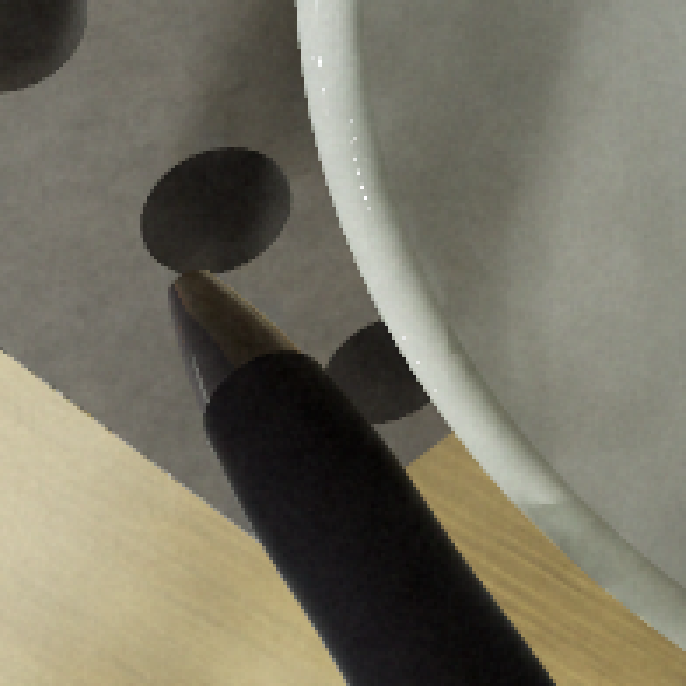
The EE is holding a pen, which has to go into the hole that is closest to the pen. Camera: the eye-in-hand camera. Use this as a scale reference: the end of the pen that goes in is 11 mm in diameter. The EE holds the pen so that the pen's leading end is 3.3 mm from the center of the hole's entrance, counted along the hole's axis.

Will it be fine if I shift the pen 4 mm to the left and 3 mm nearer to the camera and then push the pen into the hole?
Not yet. That move goes the wrong way. Tilt the pen's back end 6.5 degrees to the left and 3.4 degrees nearer to the camera, pivoting on its leading end. Shift the pen 4 mm to the right and 3 mm nearer to the camera. Then slide it straight in.
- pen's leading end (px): (190, 287)
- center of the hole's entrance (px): (216, 212)
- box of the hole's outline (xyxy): [140, 147, 292, 275]
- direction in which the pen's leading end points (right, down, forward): [-0.39, -0.62, 0.68]
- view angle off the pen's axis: 45.4 degrees
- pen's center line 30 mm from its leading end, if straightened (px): (311, 566)
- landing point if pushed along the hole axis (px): (178, 261)
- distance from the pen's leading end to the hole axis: 5 mm
